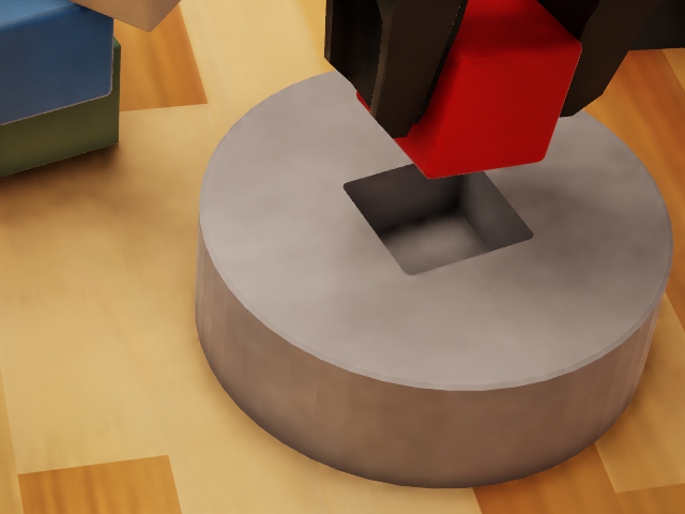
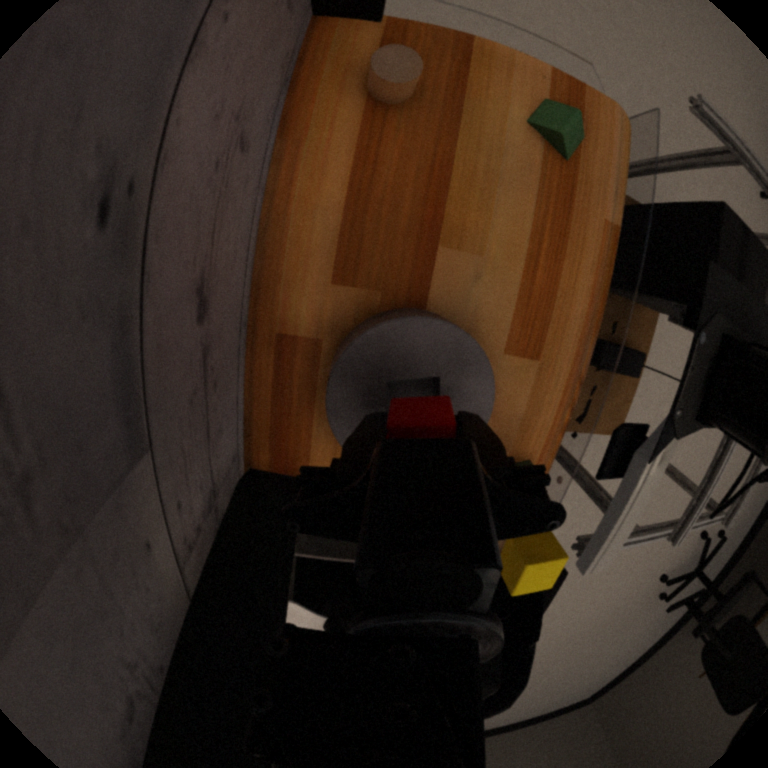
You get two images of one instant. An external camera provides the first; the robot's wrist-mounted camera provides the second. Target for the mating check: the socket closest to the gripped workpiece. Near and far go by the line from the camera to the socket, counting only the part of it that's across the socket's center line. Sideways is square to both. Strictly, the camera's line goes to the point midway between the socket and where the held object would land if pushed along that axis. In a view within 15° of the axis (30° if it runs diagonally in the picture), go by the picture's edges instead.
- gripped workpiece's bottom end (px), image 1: [448, 131]
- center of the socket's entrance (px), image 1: [437, 210]
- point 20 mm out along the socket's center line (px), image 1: [448, 139]
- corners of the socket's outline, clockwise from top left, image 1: [340, 184], [465, 148], [536, 237], [407, 277]
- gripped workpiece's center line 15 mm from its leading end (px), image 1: [467, 70]
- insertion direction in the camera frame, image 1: [-0.08, 0.71, 0.70]
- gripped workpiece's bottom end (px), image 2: [421, 421]
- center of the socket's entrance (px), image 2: [413, 403]
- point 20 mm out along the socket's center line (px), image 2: [420, 419]
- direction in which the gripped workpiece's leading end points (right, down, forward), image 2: [0.09, -0.40, 0.91]
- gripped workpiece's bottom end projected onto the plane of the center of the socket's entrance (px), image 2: [414, 404]
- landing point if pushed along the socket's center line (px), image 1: [436, 209]
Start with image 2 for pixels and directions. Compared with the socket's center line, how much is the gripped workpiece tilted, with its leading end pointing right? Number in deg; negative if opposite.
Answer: 10.9
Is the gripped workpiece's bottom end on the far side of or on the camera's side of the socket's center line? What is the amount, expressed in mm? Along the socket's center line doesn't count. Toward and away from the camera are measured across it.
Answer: 0.4 mm to the far side
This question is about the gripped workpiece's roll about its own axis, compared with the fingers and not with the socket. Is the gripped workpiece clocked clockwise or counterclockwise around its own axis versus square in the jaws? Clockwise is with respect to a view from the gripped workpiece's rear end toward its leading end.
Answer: counterclockwise
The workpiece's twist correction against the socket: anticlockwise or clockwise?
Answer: The twist correction is clockwise.
